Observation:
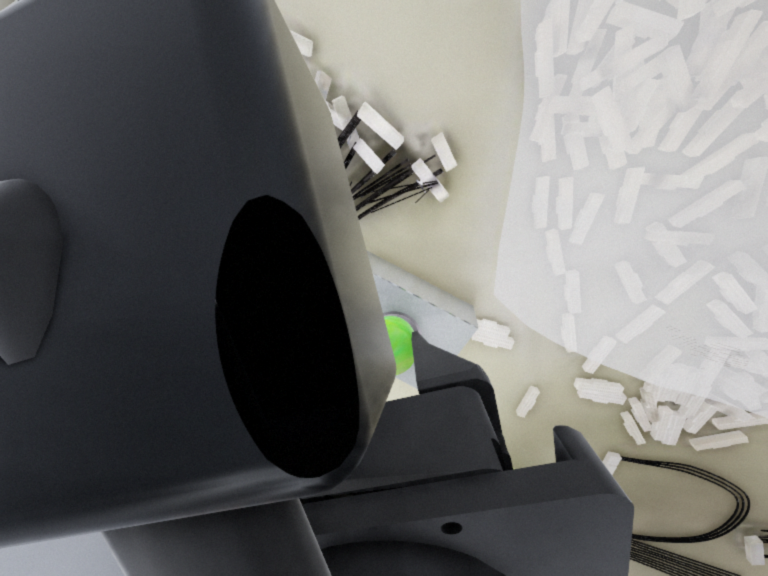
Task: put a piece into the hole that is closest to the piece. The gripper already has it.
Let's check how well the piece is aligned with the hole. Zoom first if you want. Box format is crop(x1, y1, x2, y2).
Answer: crop(330, 270, 440, 380)
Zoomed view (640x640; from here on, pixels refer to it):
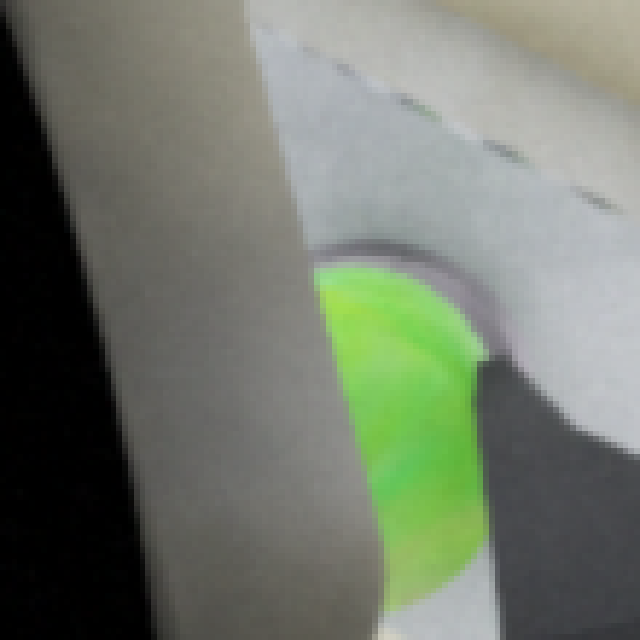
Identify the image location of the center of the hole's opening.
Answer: (382, 373)
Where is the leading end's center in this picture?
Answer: (353, 396)
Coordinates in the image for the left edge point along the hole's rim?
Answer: (256, 332)
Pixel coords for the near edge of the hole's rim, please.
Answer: (417, 262)
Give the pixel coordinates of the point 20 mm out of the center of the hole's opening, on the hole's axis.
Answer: (352, 474)
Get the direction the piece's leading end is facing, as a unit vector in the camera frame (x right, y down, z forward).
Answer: [0.07, -0.24, 0.97]
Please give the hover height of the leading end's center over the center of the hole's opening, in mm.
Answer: 17.0 mm
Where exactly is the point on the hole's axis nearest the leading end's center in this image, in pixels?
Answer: (357, 457)
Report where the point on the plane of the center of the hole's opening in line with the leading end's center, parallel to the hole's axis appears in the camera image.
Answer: (380, 316)
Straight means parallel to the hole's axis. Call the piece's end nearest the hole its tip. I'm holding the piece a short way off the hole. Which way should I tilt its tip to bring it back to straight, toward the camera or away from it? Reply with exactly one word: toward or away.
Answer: toward
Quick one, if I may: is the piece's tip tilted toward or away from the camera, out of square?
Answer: Away
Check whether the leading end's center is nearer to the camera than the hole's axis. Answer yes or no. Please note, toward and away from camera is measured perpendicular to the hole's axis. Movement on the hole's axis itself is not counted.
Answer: Yes
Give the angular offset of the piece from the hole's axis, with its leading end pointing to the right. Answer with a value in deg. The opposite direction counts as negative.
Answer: -5
